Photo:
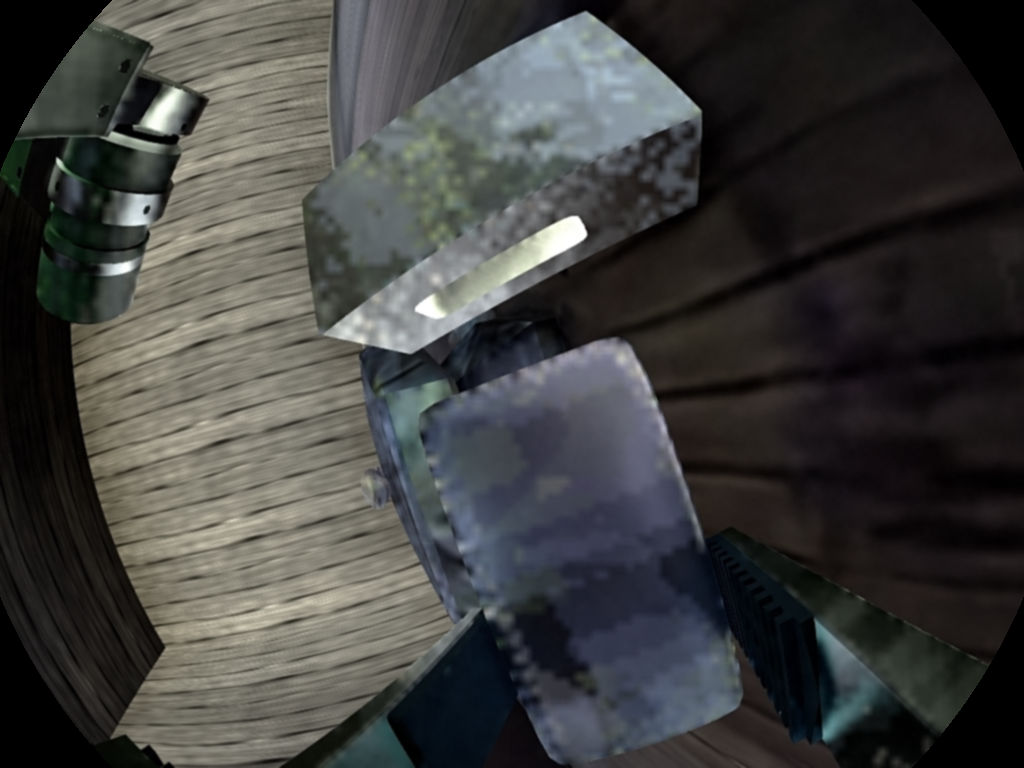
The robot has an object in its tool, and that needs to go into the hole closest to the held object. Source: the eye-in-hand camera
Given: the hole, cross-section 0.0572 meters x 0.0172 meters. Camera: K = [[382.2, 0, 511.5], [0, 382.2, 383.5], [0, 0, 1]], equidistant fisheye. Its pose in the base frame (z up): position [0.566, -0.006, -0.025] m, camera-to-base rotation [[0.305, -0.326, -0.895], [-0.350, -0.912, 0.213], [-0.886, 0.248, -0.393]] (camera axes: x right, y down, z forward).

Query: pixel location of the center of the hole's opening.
(499, 271)

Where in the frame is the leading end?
(520, 375)

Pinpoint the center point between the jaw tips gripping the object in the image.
(613, 622)

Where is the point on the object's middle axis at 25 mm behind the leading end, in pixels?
(558, 480)

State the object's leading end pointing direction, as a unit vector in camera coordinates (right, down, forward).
[-0.33, -0.92, 0.22]

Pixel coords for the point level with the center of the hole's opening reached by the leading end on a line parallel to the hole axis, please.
(470, 248)

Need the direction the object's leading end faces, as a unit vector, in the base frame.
[0.00, 1.00, -0.02]

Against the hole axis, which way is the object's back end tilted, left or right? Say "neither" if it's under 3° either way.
neither

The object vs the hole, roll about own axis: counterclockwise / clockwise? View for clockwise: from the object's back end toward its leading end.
clockwise

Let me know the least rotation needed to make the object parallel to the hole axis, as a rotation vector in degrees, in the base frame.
[1, 0, 0]

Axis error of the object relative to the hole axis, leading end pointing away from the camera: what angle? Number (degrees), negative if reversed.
1

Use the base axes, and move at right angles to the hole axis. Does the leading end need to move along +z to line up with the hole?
no

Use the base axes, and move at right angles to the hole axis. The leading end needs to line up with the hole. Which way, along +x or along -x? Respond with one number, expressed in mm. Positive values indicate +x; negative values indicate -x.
-13.4

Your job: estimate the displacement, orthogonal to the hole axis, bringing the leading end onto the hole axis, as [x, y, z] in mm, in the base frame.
[-13.4, 0.0, -12.5]

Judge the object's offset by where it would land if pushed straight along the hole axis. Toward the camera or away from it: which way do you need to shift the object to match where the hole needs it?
Away
